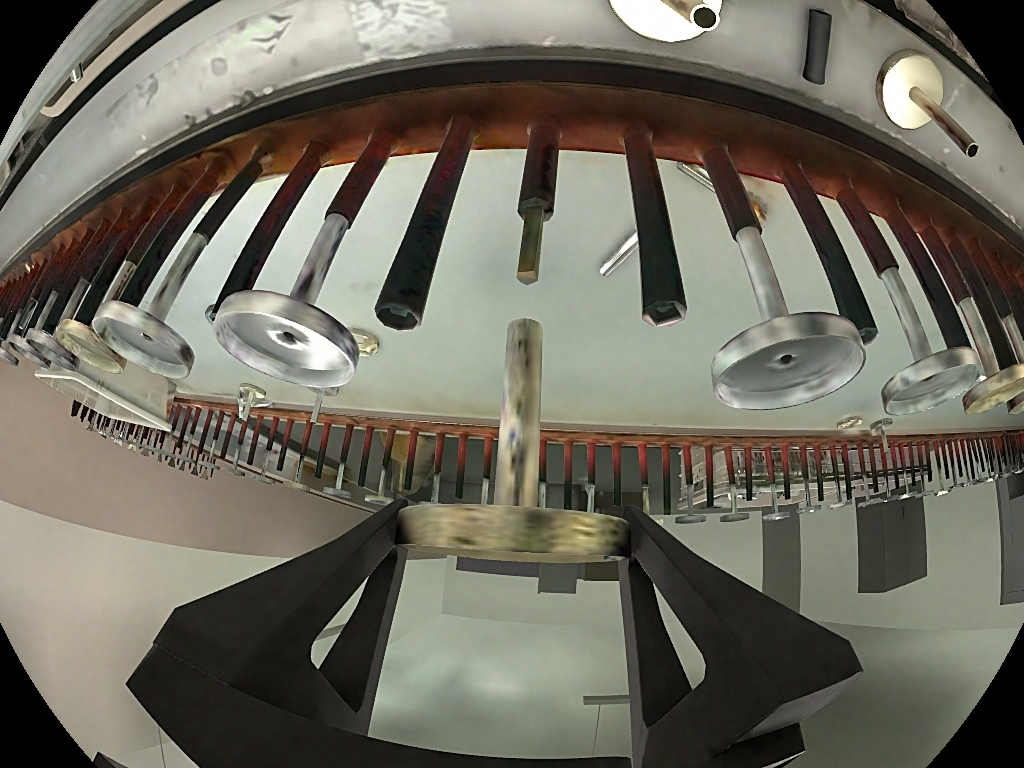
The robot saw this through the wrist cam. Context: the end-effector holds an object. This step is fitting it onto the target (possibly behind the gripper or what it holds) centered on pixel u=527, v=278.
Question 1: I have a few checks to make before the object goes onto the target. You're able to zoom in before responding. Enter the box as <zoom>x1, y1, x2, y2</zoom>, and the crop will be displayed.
<zoom>410, 260, 610, 460</zoom>
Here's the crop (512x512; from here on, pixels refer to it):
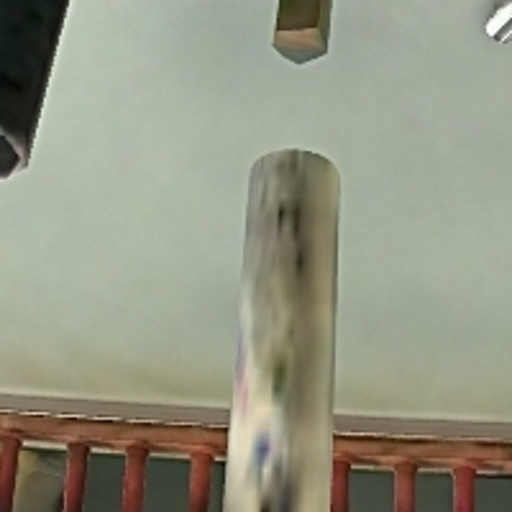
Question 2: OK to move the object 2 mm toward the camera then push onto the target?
Not yet. Swing the object's back end 4° away from the camera, pivoting on its leading end. Then make that move, and guide it straight on.
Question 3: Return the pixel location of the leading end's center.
(294, 176)
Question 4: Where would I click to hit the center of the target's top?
(300, 47)
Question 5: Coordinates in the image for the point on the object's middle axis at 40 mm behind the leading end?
(279, 453)
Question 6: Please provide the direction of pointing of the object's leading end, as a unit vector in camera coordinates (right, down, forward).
[0.06, -0.88, 0.47]
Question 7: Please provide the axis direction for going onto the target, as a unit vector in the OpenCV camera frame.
[0.08, -0.91, 0.41]
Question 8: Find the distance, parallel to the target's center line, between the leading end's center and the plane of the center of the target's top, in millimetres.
22 mm
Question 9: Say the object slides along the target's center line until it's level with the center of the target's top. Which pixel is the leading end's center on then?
(303, 55)
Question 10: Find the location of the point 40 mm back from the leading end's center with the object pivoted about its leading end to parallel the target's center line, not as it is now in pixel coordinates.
(273, 459)
